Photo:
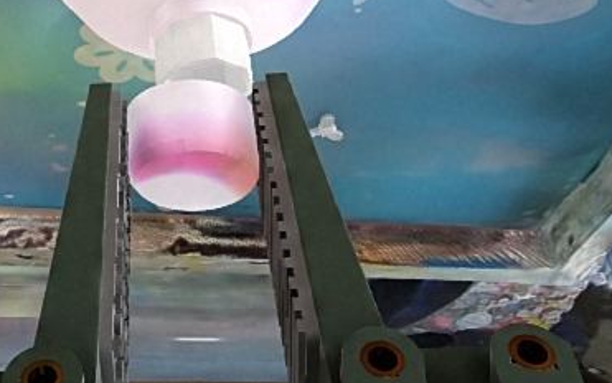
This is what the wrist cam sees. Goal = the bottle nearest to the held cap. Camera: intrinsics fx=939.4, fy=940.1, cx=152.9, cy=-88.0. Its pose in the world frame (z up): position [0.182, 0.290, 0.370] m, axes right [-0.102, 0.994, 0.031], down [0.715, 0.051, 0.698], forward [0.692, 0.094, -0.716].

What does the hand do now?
Shift the held cap 4 mm right and 5 mm to the far side. Then push it straight on.

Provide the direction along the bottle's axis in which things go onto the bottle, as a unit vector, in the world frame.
[0.00, 0.00, -1.00]

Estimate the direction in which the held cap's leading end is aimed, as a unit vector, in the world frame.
[0.00, 0.00, -1.00]

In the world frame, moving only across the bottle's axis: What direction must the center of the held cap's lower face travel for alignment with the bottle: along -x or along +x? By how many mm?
+x, 4 mm

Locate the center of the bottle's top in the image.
x=205, y=87

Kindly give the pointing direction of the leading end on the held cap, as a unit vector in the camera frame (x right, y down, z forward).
[-0.03, -0.69, 0.72]

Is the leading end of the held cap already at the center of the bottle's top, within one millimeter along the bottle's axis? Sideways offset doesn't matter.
No

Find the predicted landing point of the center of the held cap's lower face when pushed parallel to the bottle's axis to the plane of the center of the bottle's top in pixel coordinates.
x=187, y=75
